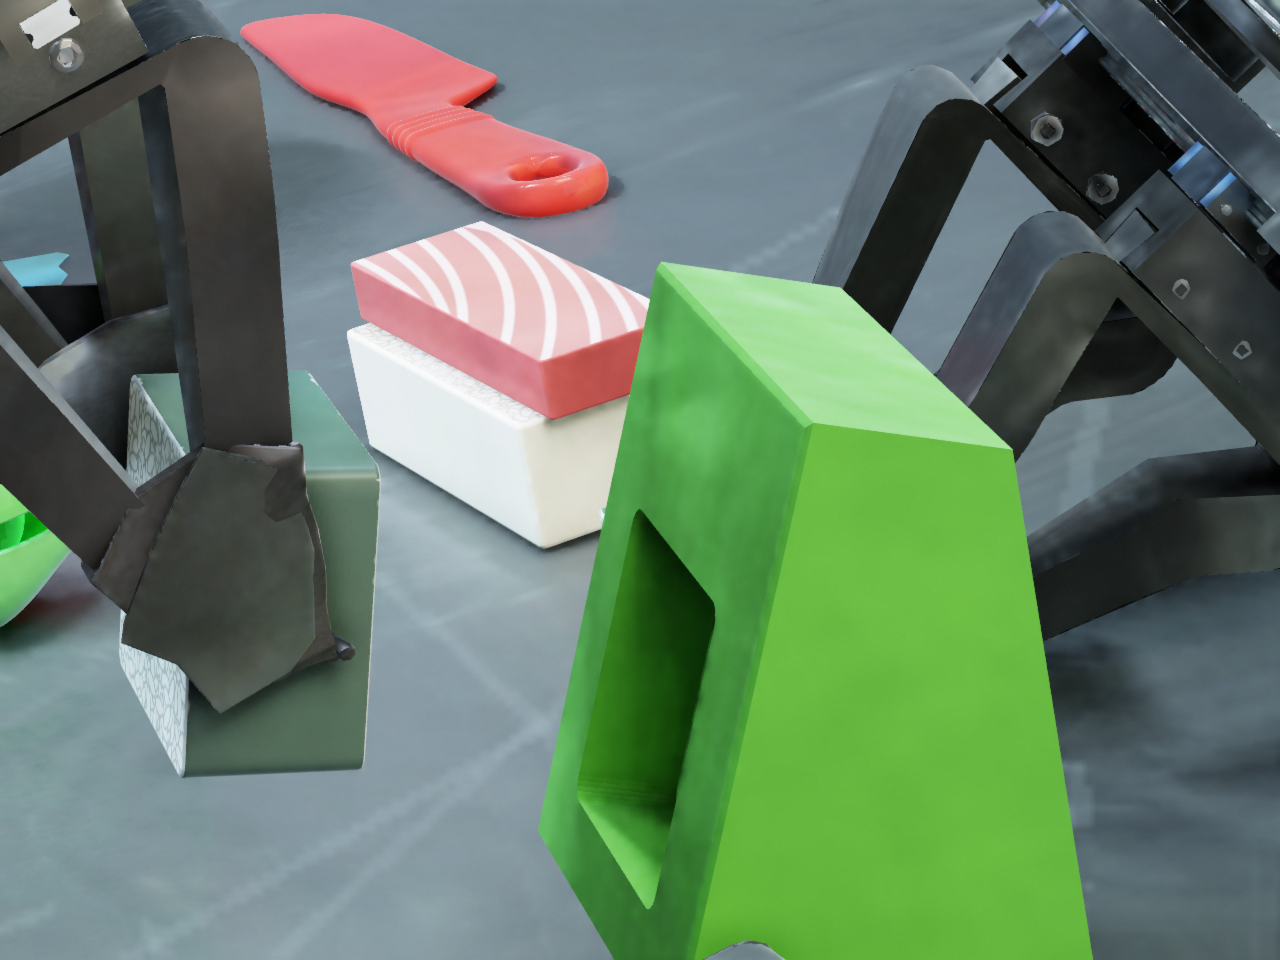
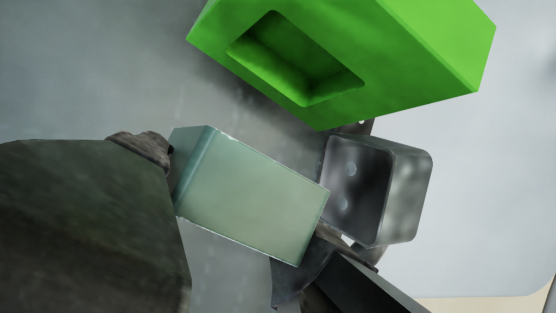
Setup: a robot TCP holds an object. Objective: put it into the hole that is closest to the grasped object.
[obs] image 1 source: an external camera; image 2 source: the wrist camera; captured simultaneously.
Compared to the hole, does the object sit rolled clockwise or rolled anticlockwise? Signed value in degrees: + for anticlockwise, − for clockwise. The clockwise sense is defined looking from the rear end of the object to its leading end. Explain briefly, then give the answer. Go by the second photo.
Across its leading end, its midline runs from x=188, y=125 to x=299, y=184
Matched to the hole, that would run from x=187, y=125 to x=299, y=184
So it's rolled about 2° clockwise
Final answer: -2

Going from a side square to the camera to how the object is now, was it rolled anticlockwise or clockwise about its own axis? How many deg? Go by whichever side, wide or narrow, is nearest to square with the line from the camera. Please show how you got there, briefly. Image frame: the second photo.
Across its leading end, its midline runs from x=188, y=125 to x=299, y=184
Square to the camera, that would run from x=186, y=128 to x=307, y=185
So it's rolled about 22° clockwise
Final answer: Clockwise, 22°

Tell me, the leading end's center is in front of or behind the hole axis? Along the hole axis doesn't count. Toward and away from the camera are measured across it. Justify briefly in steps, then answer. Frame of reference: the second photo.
The second photo: leading end at x=247, y=157, hole at x=290, y=66
The first photo: leading end at x=336, y=566, hole at x=643, y=704
Let g be the gap along the axis, d the offset away from the second photo's camera, and s the offset to the right in the second photo
s ≈ 0.0 mm
In the second photo it looks 27.3 mm out along the axis: 0.86 g + 0.51 d = 27.3
In the first photo it looks -11.8 mm across the axis (down is positive): 1.0 d - 0.03 s = -11.8
Solving: g = 38.7 mm, d = -11.8 mm
Final answer: In front

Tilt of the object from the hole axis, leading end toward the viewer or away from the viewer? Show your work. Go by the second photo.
If it were straight, the object would be seen about 74° from end-on
It's seen about 82° from end-on
Its rear end leans 82 - 74 = 8° away from the viewer, so its leading end points toward the viewer
Final answer: Toward
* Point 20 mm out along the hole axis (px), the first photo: x=480, y=686
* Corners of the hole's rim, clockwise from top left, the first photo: x=636, y=503, x=718, y=608, x=650, y=916, x=574, y=794
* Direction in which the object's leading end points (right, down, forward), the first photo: [0.95, -0.03, 0.30]
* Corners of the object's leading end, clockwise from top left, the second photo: x=172, y=126, x=209, y=123, x=334, y=192, x=271, y=178
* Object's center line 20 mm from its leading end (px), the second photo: x=216, y=223
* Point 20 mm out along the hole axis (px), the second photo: x=267, y=116
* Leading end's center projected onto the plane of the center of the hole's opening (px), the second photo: x=299, y=48
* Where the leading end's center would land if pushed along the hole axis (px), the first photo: x=654, y=605

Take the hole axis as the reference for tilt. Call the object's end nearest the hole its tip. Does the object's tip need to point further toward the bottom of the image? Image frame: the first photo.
Yes

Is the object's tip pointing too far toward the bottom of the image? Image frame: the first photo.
No
